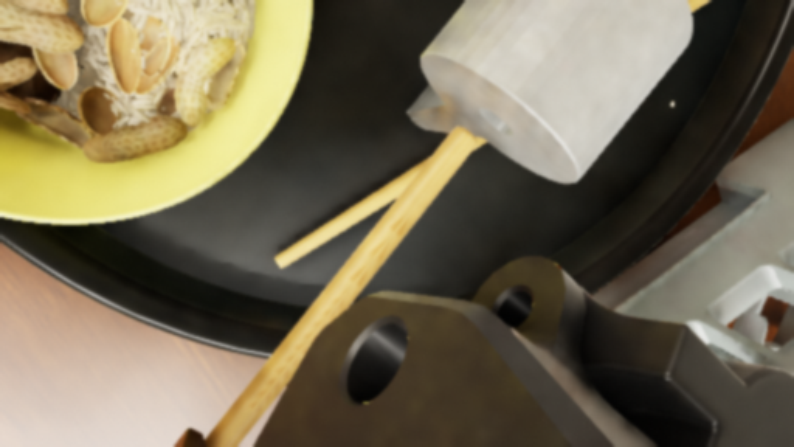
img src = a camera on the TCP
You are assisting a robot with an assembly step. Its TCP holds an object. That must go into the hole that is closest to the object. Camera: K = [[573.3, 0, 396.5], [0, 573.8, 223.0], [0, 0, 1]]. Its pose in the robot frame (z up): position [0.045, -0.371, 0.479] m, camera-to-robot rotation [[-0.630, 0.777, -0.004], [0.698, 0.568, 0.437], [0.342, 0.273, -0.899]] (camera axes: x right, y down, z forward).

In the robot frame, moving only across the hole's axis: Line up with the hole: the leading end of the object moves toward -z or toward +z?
+z
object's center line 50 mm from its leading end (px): (344, 287)
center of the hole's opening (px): (496, 122)
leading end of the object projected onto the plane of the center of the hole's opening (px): (482, 115)
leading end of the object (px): (468, 133)
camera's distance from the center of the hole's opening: 14.5 cm
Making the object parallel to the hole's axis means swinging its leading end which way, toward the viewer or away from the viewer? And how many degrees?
toward, 1°
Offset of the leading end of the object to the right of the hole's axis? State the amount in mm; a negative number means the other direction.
-3.7
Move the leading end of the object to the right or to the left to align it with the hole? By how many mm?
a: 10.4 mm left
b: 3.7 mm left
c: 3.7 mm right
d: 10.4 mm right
c
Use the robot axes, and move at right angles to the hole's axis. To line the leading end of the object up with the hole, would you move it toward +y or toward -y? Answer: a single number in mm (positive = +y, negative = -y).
1.5
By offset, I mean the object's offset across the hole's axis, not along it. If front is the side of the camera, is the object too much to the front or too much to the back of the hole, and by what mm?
Too much to the back, 4.0 mm.
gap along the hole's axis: 5.6 mm
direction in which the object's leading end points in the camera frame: [0.62, -0.78, 0.01]
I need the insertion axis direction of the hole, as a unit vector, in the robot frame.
[-1.00, 0.00, 0.00]
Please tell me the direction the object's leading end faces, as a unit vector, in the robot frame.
[-1.00, 0.00, -0.01]
